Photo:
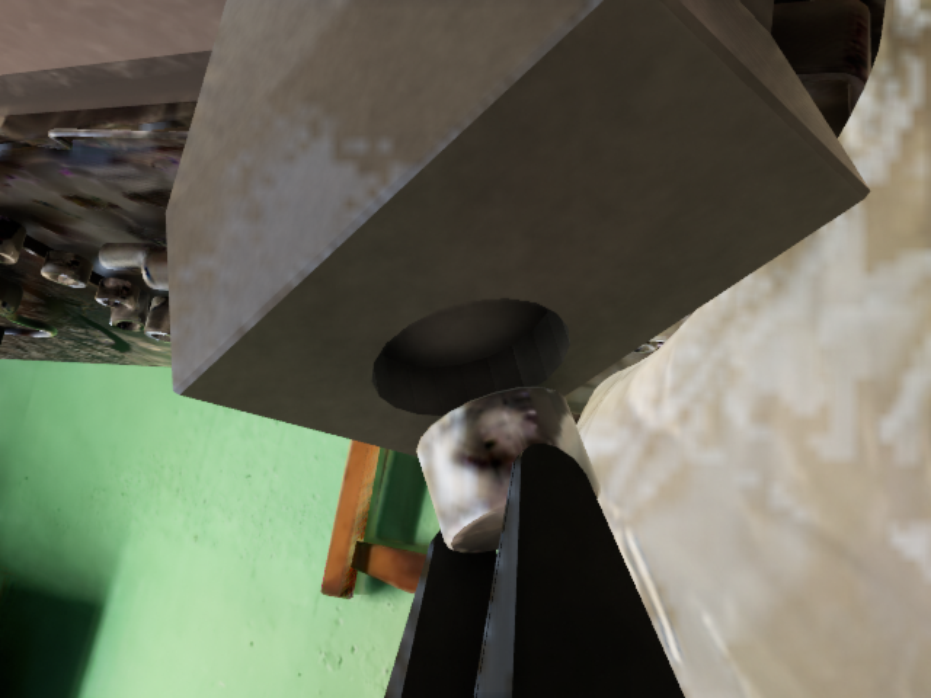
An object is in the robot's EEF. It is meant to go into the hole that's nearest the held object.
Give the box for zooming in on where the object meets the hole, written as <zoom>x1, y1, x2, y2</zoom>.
<zoom>320, 160, 640, 480</zoom>
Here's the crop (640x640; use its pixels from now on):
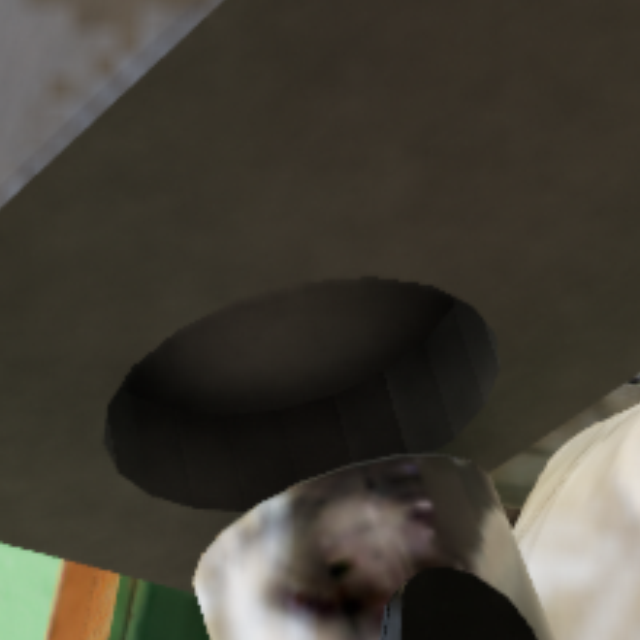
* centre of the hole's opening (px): (304, 404)
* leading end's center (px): (340, 528)
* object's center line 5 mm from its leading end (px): (369, 606)
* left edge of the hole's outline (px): (107, 456)
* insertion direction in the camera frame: [-0.21, -0.81, 0.54]
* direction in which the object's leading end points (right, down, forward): [-0.31, -0.84, 0.45]
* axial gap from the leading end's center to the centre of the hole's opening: 5.0 mm
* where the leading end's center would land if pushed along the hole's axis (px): (321, 456)
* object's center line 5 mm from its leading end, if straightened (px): (361, 605)
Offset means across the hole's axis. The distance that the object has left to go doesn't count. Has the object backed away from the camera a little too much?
Yes
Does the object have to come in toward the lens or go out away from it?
in
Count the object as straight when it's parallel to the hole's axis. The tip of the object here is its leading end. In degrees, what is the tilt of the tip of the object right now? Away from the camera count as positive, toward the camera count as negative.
-6°
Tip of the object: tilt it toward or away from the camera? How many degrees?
Away, 6°
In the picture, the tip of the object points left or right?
left
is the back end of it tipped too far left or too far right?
right
